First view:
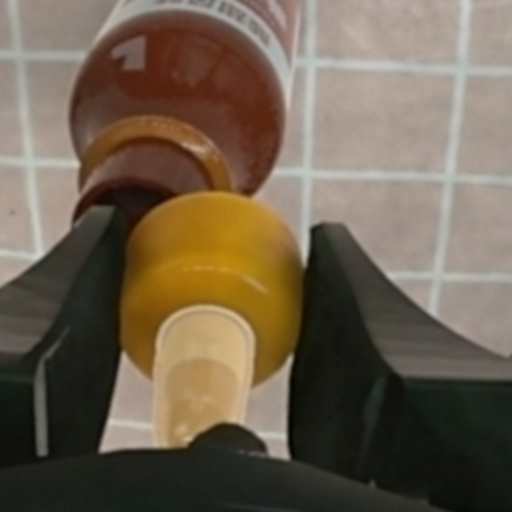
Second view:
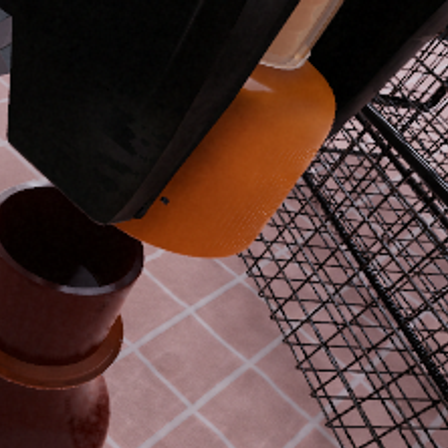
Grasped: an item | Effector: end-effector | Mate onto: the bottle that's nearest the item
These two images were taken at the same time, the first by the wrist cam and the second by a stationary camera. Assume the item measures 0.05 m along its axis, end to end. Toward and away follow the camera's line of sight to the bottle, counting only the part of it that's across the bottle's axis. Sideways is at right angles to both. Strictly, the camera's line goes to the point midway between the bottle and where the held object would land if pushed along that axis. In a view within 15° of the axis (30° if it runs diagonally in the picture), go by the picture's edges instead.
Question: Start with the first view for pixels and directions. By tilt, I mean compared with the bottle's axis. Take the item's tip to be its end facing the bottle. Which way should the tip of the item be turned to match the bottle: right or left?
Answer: Right

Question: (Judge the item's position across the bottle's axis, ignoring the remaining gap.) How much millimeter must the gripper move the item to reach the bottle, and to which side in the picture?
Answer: 15 mm to the left

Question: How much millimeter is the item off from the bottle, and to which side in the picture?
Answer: 15 mm to the right

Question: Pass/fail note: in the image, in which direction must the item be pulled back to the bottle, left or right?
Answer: Left
